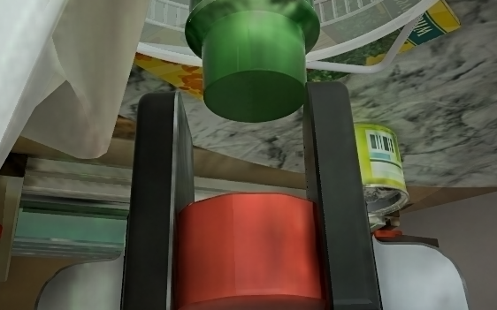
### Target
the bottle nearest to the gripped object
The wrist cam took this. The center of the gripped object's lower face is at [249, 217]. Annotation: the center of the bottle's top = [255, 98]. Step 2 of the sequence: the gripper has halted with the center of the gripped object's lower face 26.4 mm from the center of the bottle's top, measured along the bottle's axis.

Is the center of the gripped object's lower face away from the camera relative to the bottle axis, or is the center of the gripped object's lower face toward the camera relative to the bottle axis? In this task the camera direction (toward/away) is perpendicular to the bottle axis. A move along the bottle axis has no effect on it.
toward

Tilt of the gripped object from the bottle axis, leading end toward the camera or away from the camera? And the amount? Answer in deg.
0°

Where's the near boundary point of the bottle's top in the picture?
[254, 69]

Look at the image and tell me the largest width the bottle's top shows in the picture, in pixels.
104

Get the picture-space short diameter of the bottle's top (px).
53

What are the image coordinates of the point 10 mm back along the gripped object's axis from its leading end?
[251, 281]

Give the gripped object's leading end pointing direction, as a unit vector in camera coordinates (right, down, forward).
[-0.04, -0.86, 0.51]

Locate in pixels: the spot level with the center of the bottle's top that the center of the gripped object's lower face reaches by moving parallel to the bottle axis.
[244, 79]

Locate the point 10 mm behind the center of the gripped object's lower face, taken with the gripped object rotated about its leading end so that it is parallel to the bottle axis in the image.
[252, 281]
